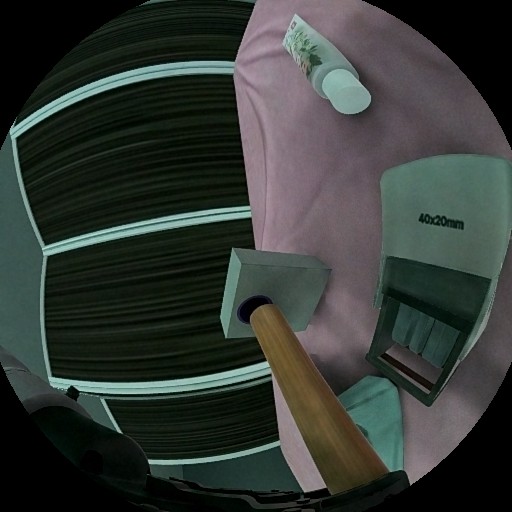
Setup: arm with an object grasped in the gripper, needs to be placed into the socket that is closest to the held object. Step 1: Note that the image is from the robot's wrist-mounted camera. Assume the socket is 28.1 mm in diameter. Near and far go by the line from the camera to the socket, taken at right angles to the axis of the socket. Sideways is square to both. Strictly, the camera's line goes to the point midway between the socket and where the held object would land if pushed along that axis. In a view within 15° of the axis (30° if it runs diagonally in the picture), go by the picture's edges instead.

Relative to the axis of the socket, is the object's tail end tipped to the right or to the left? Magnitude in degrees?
0.8 deg left
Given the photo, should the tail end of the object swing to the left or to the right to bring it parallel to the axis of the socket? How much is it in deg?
0.8 deg right
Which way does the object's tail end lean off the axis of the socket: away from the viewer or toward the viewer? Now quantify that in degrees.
0.6 deg toward
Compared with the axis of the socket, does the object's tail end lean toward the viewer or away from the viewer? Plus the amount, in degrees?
0.6 deg toward
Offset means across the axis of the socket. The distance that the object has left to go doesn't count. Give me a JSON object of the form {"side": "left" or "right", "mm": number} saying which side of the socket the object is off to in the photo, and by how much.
{"side": "right", "mm": 5}
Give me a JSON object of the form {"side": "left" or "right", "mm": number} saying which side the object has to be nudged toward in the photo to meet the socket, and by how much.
{"side": "left", "mm": 5}
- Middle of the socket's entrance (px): [255, 310]
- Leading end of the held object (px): [264, 315]
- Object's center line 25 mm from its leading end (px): [276, 336]
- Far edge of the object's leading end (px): [269, 324]
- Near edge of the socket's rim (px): [249, 299]
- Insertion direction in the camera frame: [-0.31, -0.41, 0.86]
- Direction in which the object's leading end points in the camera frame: [-0.29, -0.40, 0.87]
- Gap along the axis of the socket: 8 mm
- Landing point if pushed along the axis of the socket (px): [261, 309]
